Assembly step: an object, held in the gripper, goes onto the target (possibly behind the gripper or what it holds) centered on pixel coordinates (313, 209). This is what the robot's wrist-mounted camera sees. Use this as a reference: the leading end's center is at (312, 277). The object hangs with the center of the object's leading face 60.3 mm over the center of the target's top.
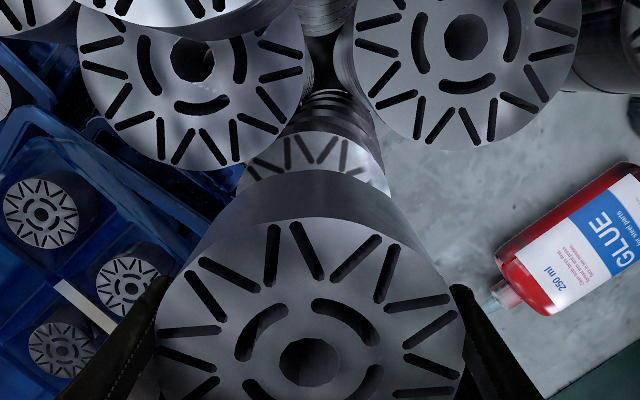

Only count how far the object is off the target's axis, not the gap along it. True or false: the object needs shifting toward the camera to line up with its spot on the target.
True
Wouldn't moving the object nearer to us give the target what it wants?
Yes
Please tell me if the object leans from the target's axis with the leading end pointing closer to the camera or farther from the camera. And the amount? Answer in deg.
closer, 1°
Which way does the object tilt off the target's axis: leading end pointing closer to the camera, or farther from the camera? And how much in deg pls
closer, 1°
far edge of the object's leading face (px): (309, 368)
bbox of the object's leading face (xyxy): [201, 170, 424, 367]
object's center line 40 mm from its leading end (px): (309, 361)
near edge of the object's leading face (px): (315, 169)
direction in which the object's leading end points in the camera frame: [0.00, -0.32, 0.95]
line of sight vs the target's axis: 19°
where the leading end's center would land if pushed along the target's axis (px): (314, 216)
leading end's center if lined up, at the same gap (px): (311, 268)
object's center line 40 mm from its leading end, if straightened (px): (309, 358)
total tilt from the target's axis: 1°
